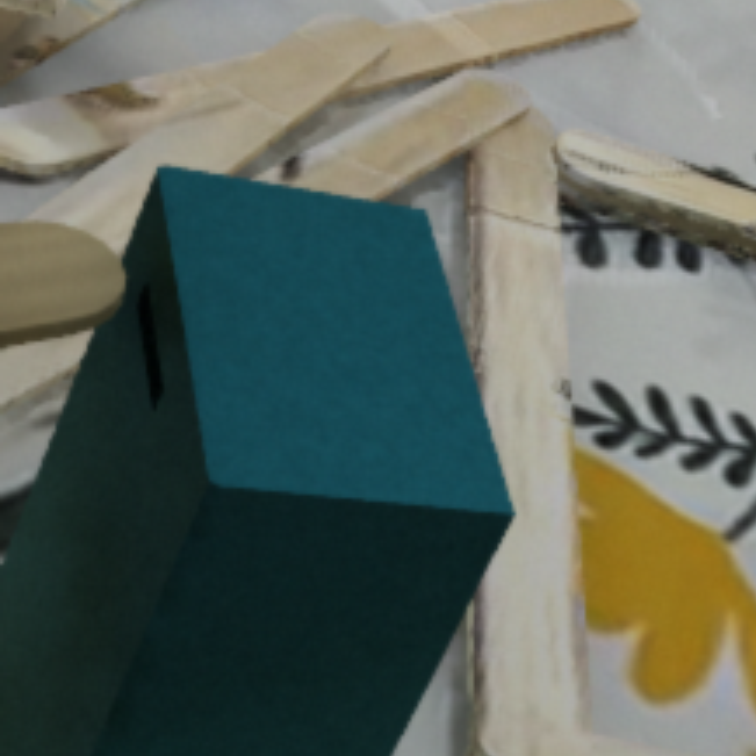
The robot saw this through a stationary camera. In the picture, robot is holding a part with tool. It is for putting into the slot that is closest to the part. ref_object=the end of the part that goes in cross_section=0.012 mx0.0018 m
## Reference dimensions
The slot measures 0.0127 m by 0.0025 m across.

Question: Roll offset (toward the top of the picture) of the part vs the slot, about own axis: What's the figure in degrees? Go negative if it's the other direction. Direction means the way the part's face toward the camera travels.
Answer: 1
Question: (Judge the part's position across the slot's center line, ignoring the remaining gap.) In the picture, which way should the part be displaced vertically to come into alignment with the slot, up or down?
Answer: Down
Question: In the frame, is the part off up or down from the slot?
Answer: up
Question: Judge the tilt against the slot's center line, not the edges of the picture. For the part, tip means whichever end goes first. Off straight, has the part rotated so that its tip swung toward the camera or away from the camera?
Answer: Away from the camera
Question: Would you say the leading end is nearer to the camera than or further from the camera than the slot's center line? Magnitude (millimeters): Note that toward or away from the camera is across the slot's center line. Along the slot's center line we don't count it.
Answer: 5.5 mm further
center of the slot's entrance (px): (149, 345)
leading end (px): (117, 265)
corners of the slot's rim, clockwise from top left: (146, 278), (163, 389), (152, 414), (136, 303)
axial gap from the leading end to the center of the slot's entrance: 2.0 mm
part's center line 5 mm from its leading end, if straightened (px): (49, 255)
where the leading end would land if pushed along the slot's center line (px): (144, 269)
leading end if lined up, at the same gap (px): (122, 341)
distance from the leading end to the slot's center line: 7.9 mm
